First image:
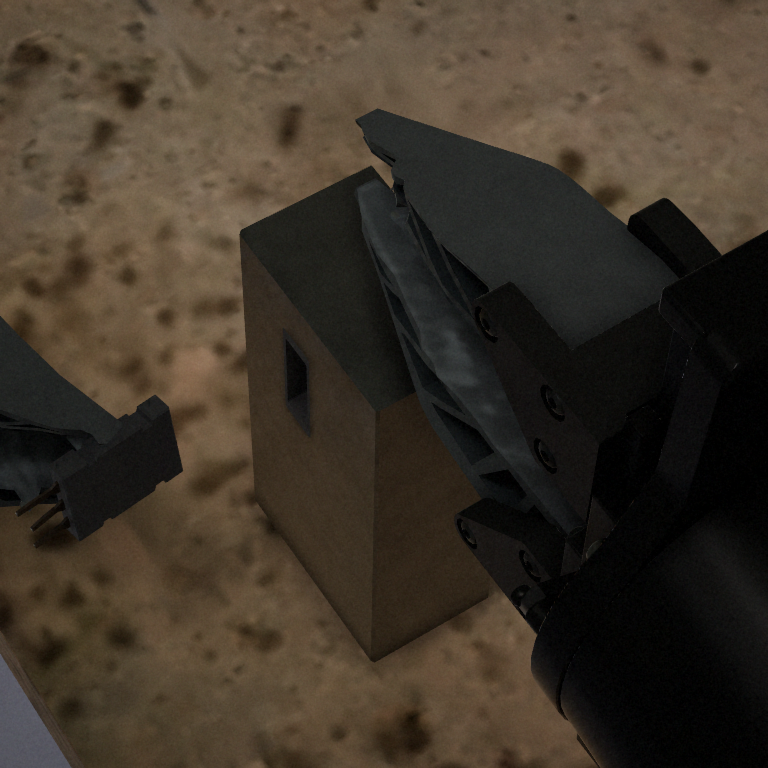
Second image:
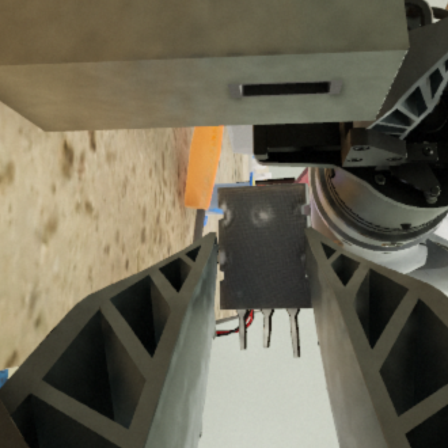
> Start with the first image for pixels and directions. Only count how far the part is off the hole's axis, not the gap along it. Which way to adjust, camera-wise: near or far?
Near.
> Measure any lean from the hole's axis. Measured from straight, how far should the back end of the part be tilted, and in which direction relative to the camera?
4°, away from the camera
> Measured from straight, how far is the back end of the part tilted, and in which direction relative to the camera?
4°, toward the camera
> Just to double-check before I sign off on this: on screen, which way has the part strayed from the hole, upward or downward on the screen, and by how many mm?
Upward, 2.9 mm
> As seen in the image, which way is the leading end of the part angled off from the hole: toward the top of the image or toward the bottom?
top
